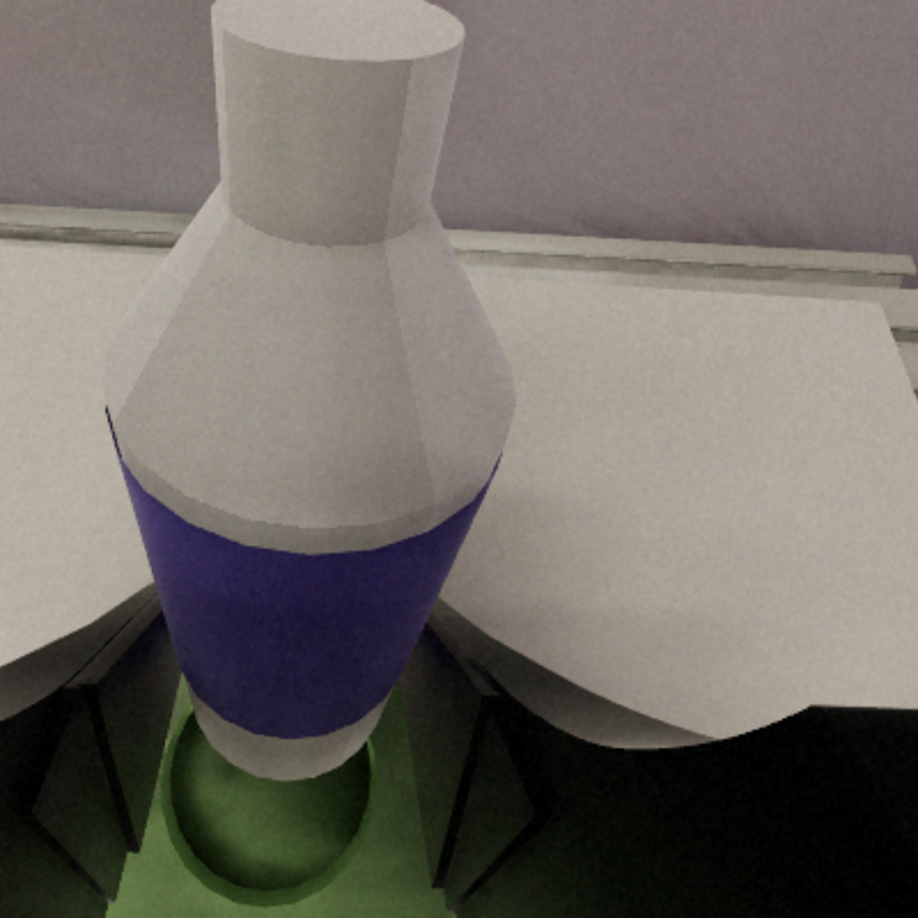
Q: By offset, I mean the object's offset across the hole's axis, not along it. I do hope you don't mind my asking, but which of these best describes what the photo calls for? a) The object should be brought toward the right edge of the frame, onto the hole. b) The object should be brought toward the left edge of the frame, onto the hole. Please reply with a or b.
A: b

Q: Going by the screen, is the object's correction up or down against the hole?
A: The correction is down on the screen.

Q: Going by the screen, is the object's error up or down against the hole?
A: The error is up on the screen.

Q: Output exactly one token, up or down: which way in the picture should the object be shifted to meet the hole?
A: down

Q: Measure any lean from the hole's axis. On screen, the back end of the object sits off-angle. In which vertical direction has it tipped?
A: Up
